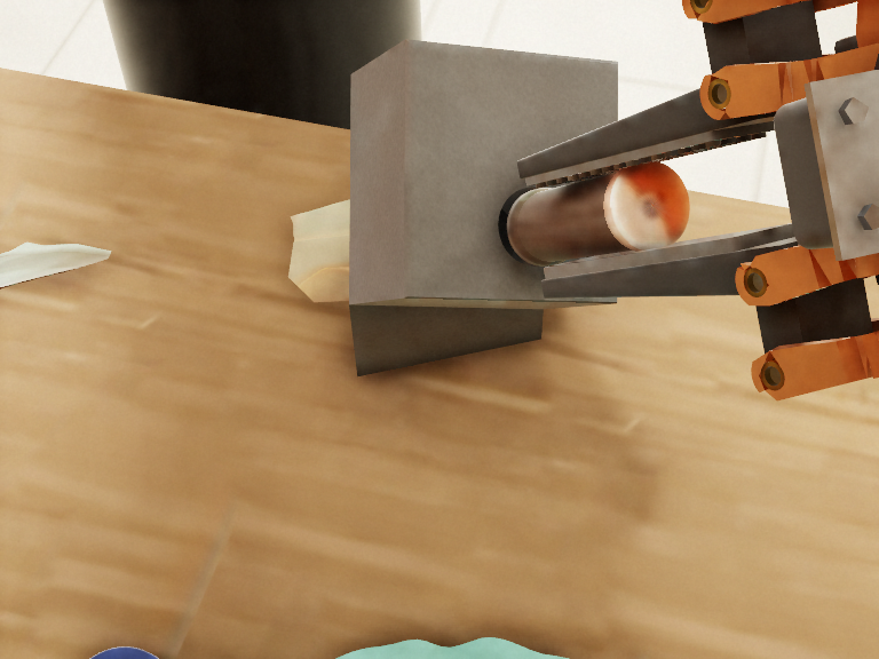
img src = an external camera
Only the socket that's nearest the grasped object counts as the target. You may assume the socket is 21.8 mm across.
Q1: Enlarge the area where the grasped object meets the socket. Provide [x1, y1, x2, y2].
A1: [480, 90, 740, 350]
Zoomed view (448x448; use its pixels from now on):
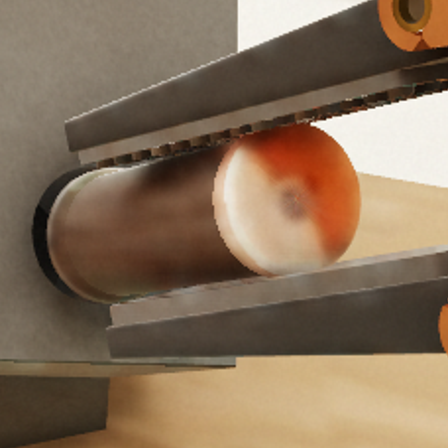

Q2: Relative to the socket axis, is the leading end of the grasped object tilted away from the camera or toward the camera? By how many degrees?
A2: 1° away

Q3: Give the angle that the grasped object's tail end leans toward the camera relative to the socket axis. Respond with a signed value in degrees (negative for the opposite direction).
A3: +1

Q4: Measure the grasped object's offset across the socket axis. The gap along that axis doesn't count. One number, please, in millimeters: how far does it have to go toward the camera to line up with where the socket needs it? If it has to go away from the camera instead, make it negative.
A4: -1.4 mm

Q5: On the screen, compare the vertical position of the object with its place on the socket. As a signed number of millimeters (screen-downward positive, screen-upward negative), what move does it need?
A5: -0.7 mm
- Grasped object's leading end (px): [105, 237]
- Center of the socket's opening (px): [94, 235]
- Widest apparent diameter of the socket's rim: 137 px
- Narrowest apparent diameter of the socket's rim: 121 px
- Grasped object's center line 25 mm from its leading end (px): [179, 222]
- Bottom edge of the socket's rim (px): [107, 302]
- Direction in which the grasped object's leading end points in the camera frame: [-0.36, 0.01, 0.93]

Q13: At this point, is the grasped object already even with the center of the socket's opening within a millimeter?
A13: No
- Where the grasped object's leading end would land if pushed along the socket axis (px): [87, 240]
